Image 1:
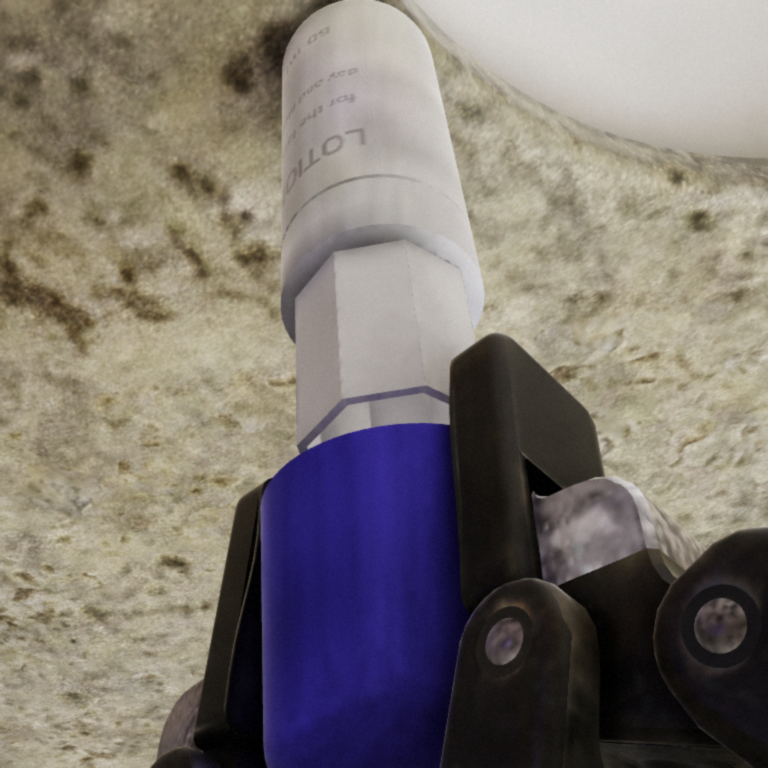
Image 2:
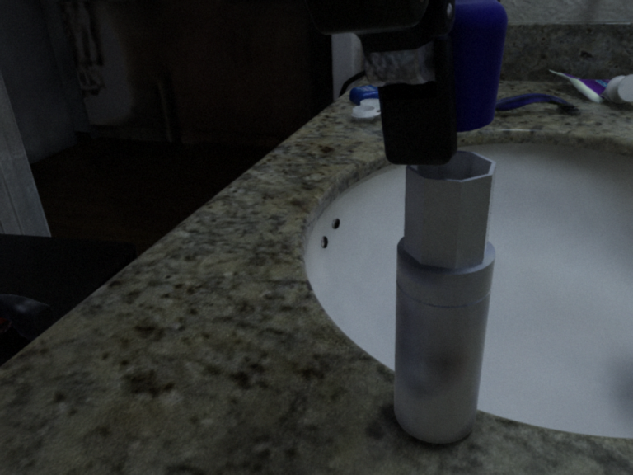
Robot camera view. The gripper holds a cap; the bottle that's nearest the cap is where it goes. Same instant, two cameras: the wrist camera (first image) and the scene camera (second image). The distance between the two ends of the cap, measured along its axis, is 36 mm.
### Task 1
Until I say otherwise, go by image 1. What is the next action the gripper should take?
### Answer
Tilt the cap's tail end 4.8° toward the viewer, pivoting on its leading end. Move the cap 9 mm away from the viewer. Then slide it straight on.
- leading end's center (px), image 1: (400, 506)
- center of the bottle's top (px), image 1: (399, 456)
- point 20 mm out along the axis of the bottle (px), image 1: (412, 572)
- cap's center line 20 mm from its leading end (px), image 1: (417, 654)
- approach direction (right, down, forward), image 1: [-0.07, -0.72, 0.69]
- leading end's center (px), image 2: (438, 112)
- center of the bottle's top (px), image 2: (451, 164)
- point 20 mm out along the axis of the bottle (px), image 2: (455, 105)
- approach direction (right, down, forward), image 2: [0.05, 0.88, 0.47]
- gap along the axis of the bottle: 16 mm
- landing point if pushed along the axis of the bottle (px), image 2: (436, 156)
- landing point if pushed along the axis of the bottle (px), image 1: (391, 416)
